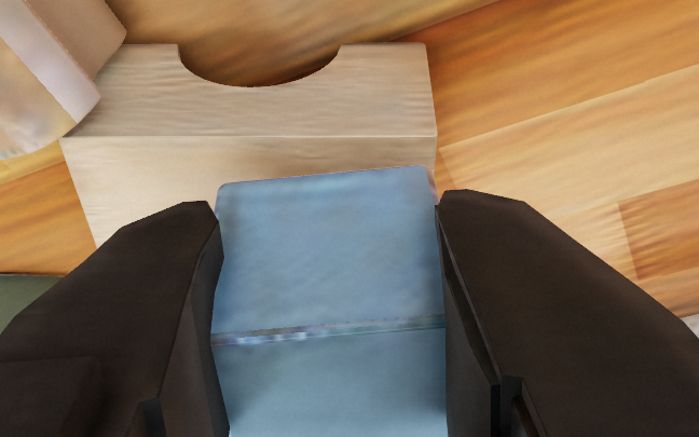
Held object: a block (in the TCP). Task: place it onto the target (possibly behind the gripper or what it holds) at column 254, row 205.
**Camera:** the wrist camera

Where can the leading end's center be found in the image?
[334, 251]

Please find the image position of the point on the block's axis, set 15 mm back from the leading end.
[336, 326]

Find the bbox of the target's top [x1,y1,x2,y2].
[53, 135, 439, 263]

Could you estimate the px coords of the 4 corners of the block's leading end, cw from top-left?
[217, 180], [431, 160], [434, 313], [251, 329]

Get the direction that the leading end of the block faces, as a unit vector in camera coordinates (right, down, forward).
[-0.03, -0.57, 0.82]

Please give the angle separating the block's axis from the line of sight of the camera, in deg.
41°

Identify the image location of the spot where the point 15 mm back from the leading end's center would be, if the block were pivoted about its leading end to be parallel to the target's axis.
[331, 335]

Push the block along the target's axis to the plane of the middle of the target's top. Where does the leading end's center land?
[336, 178]

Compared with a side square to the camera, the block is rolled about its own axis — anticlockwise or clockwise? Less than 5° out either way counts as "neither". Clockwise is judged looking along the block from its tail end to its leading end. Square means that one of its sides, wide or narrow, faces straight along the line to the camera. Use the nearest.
neither

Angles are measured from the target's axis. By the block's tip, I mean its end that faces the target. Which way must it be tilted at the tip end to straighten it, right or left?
right

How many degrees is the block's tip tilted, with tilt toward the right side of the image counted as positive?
-2°

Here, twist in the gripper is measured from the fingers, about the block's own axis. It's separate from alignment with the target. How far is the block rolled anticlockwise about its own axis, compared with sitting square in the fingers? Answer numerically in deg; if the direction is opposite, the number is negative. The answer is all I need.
1

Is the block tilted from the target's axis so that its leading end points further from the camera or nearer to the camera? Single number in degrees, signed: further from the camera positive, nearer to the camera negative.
7

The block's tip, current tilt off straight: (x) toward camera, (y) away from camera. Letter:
y

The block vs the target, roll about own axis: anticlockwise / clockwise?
anticlockwise

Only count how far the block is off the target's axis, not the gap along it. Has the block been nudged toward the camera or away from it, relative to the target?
Toward it
